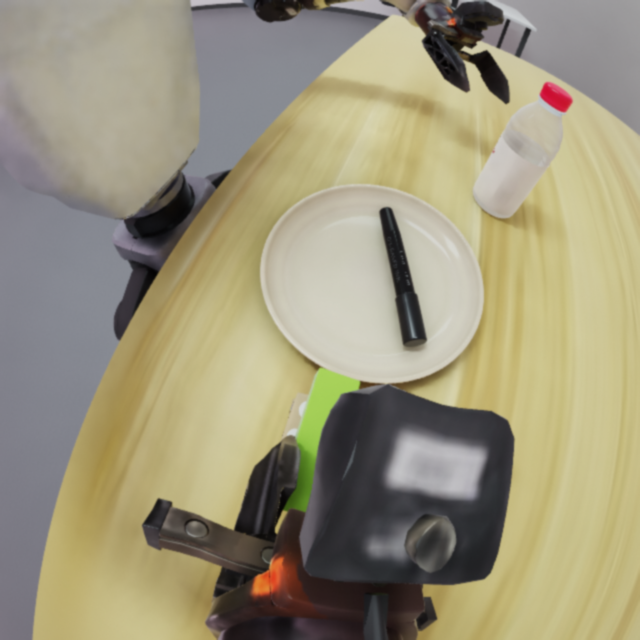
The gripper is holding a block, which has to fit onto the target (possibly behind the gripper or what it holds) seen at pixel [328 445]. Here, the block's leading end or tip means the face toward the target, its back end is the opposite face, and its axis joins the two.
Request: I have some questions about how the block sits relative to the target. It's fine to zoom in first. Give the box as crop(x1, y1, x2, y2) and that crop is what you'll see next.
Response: crop(220, 360, 410, 550)
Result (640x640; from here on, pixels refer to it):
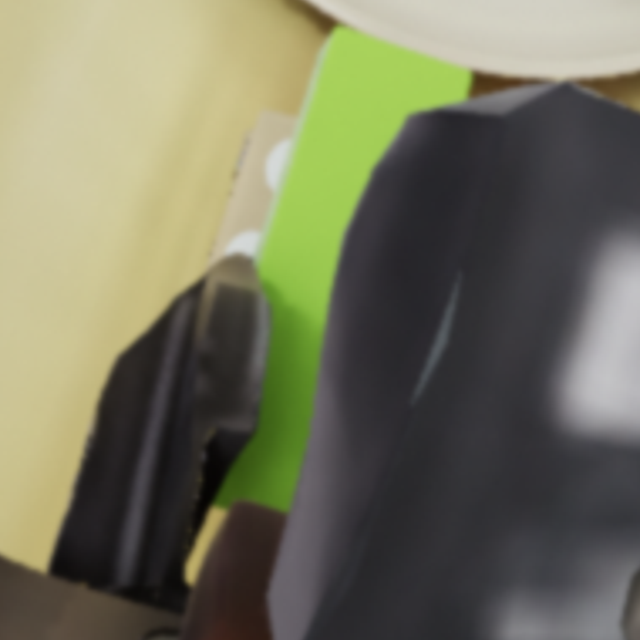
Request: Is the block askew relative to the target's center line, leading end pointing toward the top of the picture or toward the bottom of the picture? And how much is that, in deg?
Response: 4° down
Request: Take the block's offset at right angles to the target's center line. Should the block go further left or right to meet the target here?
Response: right
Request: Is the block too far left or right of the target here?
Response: left
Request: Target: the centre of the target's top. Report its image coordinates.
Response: (365, 288)
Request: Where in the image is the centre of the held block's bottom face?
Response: (322, 283)
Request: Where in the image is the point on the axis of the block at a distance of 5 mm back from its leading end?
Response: (328, 281)
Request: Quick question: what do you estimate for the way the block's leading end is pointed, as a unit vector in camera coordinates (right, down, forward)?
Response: [-0.20, 0.44, 0.88]
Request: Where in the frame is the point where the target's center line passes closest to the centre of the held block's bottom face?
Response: (375, 289)
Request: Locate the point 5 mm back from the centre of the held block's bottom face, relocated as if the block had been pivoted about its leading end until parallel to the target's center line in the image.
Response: (323, 283)
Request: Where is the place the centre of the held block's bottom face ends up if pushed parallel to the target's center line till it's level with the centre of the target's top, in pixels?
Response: (318, 283)
